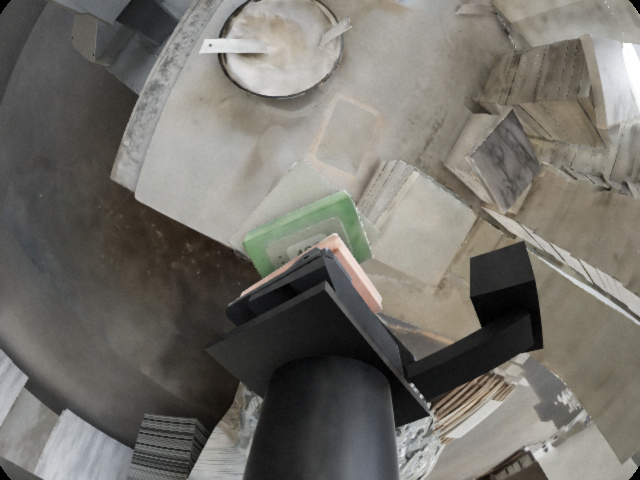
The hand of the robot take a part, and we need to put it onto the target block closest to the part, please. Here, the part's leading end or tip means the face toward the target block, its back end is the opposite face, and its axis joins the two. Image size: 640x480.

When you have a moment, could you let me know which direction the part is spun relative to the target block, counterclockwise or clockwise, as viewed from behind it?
Counterclockwise

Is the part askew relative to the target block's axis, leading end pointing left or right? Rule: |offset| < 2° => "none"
right

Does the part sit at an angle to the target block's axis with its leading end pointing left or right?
right

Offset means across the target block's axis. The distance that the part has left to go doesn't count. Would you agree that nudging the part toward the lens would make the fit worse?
No

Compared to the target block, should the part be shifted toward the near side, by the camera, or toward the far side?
Toward the near side, 32.1 mm.

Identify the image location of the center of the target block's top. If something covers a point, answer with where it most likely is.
x=309, y=251

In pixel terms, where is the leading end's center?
x=307, y=291

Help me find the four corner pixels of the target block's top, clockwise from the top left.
x=241, y=243, x=351, y=195, x=374, y=258, x=273, y=299

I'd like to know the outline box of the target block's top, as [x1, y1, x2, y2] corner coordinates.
[241, 195, 374, 299]

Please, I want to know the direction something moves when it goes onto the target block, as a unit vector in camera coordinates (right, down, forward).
[-0.10, -0.35, 0.93]

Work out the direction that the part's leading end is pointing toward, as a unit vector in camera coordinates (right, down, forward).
[0.00, -0.35, 0.94]

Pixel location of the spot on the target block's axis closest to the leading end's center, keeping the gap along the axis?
x=310, y=255

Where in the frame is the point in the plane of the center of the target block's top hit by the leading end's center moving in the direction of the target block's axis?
x=307, y=286
